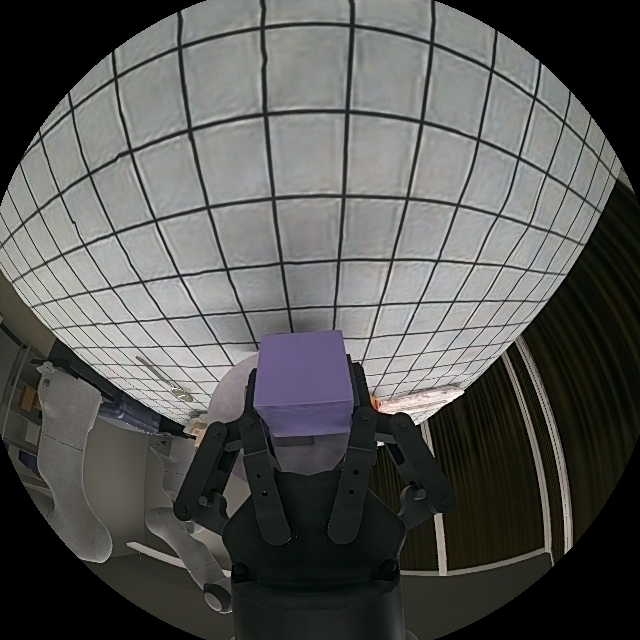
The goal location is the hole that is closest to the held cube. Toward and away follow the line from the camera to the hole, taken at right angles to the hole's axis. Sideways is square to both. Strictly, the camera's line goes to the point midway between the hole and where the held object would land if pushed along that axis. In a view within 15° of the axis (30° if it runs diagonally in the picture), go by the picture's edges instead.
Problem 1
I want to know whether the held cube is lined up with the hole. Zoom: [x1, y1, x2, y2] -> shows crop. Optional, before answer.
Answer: [180, 280, 430, 530]
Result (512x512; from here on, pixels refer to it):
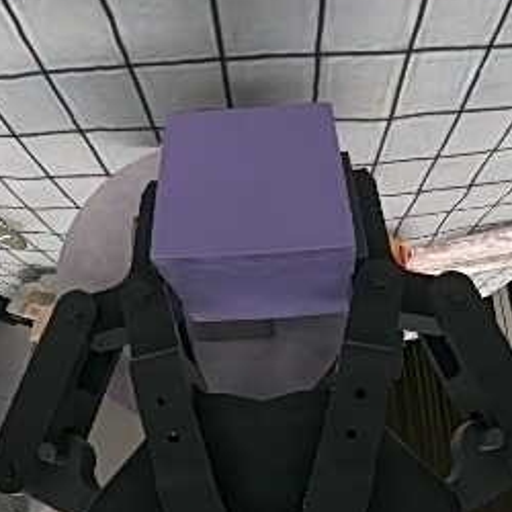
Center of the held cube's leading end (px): (267, 255)
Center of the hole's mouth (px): (198, 275)
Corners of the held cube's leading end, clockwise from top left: (197, 202), (333, 193), (351, 312), (192, 322)
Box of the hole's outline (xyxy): [126, 210, 275, 340]
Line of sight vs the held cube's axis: 26°
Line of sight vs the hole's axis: 18°
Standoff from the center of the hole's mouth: 13.2 mm
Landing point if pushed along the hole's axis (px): (269, 266)
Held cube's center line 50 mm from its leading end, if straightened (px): (258, 196)

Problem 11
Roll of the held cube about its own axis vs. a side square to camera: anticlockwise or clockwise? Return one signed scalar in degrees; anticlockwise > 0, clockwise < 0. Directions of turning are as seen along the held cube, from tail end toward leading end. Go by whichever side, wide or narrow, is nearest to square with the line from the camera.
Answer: -7

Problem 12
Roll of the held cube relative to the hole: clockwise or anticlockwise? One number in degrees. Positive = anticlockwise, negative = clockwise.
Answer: 0

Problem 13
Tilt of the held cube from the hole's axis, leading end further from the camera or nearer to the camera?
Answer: Nearer

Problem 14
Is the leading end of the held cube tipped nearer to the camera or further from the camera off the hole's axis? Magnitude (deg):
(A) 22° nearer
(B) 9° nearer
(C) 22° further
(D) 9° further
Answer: B
